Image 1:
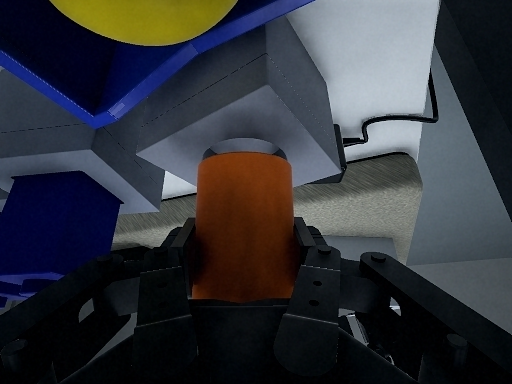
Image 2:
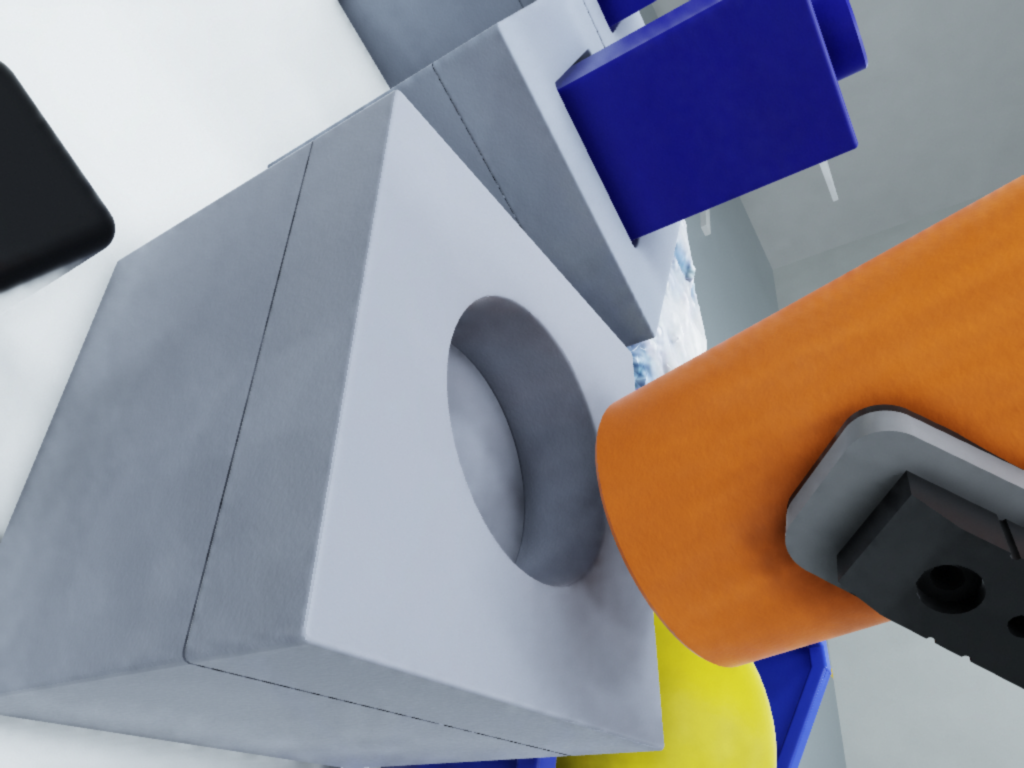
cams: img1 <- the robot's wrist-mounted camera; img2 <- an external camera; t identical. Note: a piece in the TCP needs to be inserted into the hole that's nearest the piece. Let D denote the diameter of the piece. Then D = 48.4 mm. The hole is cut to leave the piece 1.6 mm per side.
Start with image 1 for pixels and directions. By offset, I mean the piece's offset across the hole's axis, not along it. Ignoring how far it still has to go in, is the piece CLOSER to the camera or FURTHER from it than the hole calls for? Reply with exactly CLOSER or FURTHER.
CLOSER
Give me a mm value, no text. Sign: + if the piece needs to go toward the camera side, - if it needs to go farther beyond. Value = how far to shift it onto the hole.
-23.3
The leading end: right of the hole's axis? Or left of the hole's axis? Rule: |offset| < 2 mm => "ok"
ok
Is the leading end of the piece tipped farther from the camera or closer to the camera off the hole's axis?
Closer
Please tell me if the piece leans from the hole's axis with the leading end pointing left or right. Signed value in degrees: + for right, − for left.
-0.2
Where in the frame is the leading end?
[245, 169]
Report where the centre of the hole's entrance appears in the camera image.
[244, 164]
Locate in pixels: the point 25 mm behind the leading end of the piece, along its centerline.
[245, 216]
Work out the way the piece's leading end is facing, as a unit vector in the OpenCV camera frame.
[-0.01, -0.97, 0.26]
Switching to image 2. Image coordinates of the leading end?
[680, 524]
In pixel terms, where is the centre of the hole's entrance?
[538, 435]
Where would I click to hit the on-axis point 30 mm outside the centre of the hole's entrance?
[698, 387]
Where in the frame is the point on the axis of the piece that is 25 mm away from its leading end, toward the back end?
[814, 467]
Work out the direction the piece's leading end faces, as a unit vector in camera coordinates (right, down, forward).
[-0.73, 0.46, 0.51]
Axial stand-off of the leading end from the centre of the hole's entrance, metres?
0.0176 m
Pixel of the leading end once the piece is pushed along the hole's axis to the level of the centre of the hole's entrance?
[590, 543]
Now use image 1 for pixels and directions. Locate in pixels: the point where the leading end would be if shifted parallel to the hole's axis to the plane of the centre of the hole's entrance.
[245, 141]
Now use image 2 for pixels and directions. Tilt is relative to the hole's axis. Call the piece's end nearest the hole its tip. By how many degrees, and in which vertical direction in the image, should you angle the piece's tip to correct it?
10.6° up
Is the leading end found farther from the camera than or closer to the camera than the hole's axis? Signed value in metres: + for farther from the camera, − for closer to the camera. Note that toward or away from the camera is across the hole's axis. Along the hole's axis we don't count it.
0.0099
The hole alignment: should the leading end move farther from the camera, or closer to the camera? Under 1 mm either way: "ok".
Closer
